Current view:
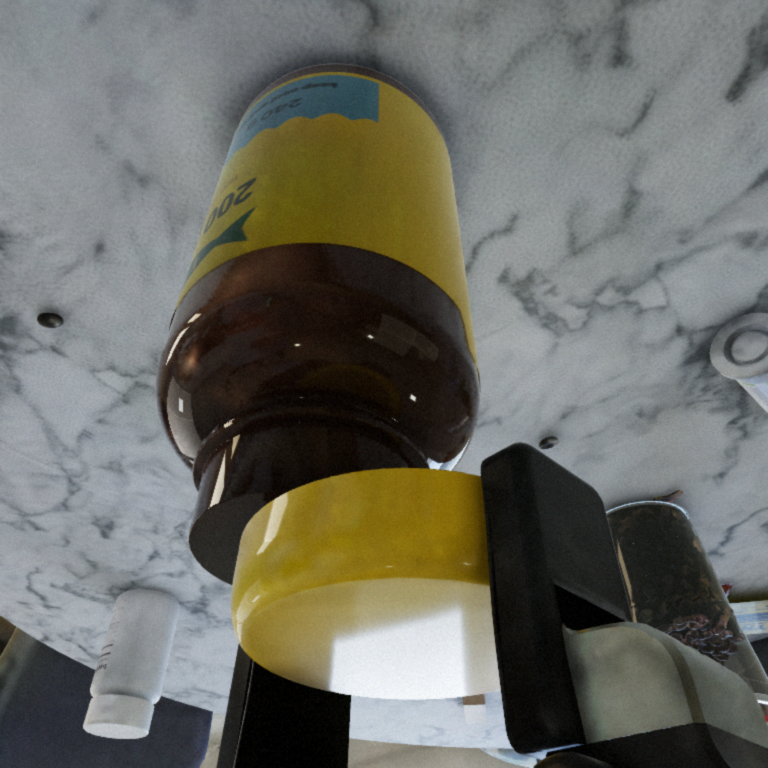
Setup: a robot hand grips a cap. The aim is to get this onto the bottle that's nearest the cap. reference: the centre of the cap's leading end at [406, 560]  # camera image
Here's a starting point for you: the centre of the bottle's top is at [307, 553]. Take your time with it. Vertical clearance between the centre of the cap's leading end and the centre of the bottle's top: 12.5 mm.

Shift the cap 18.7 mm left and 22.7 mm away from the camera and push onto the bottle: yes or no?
Yes. It's already straight, so go ahead.
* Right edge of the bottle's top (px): [425, 556]
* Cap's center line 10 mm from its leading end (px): [407, 618]
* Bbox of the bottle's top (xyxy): [189, 489, 424, 602]
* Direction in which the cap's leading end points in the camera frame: [0.02, -0.74, 0.67]
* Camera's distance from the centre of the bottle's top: 13.8 cm
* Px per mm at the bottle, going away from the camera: 2.3
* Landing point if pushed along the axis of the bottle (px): [405, 498]
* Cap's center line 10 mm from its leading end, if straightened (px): [408, 618]
